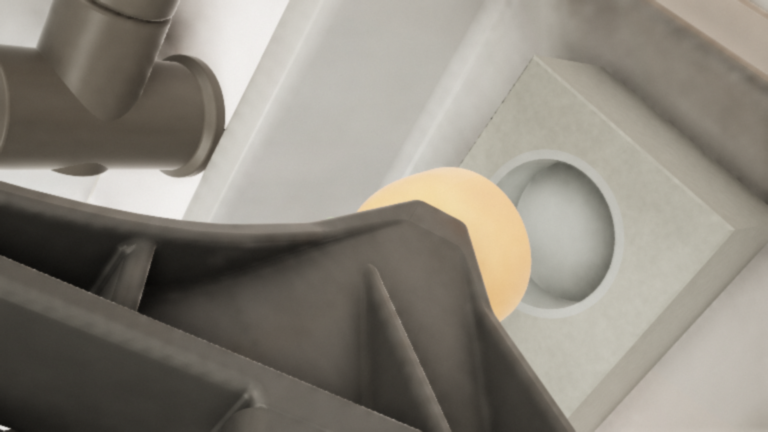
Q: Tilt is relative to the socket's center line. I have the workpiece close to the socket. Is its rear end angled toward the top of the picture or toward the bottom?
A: Bottom
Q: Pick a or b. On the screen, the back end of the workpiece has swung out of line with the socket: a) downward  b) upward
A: a
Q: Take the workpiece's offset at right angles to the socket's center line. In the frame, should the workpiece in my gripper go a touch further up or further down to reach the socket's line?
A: up
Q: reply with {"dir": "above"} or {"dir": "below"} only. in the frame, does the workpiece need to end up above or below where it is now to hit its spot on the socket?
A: {"dir": "above"}
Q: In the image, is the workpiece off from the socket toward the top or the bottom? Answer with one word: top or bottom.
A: bottom
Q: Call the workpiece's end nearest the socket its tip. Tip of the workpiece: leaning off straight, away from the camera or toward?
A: Away
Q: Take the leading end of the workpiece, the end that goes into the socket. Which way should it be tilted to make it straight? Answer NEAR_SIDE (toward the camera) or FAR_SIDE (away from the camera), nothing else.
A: NEAR_SIDE
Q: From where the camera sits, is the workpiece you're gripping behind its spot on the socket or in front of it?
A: Behind
